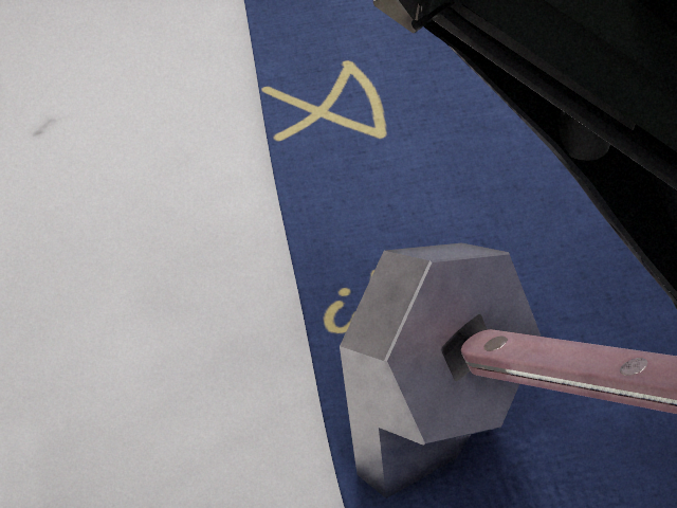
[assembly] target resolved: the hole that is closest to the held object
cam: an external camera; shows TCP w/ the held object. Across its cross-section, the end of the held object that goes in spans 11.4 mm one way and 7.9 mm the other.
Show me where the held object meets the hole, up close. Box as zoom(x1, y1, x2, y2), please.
zoom(400, 250, 570, 420)
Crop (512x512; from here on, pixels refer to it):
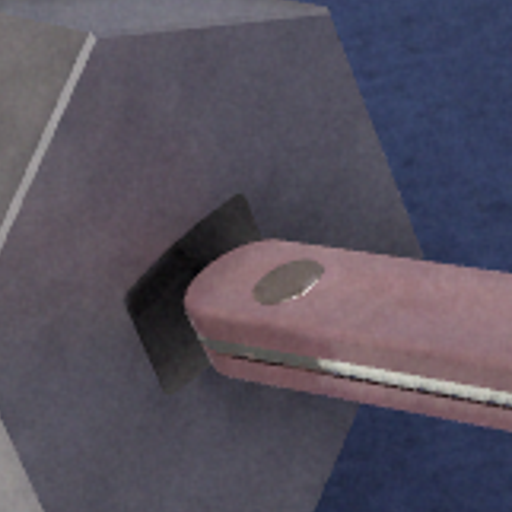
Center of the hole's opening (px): (204, 294)
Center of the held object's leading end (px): (216, 302)
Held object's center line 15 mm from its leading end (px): (332, 321)
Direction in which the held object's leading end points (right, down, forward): [-0.57, -0.05, 0.82]
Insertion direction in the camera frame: [-0.60, -0.14, 0.78]
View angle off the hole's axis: 45°
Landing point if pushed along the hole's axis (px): (208, 299)

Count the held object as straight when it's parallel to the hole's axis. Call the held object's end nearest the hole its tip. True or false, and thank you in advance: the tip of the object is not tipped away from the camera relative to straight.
False

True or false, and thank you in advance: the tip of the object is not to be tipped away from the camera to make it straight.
True

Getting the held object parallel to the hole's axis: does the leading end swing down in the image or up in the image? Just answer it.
Up

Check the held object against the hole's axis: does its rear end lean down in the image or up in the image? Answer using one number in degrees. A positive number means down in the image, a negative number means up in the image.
-5
